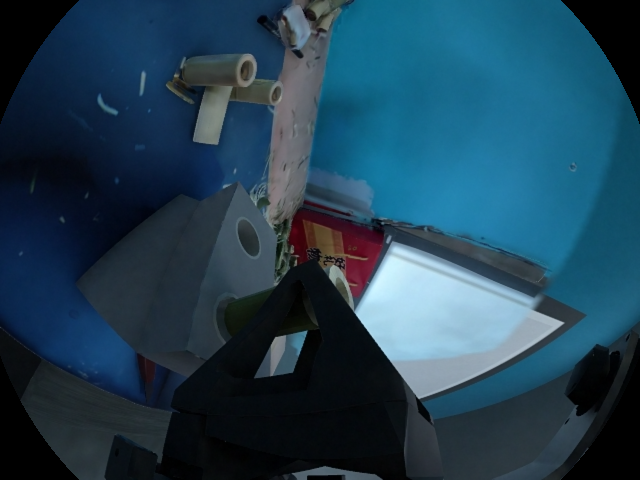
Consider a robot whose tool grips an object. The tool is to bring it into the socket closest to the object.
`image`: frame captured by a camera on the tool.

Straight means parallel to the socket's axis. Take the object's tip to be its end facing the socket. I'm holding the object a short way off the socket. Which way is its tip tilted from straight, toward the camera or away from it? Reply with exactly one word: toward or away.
away

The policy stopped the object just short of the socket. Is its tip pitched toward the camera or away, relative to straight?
Its tip is pitched away from the camera.

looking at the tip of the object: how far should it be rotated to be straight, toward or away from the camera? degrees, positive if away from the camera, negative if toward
-8°
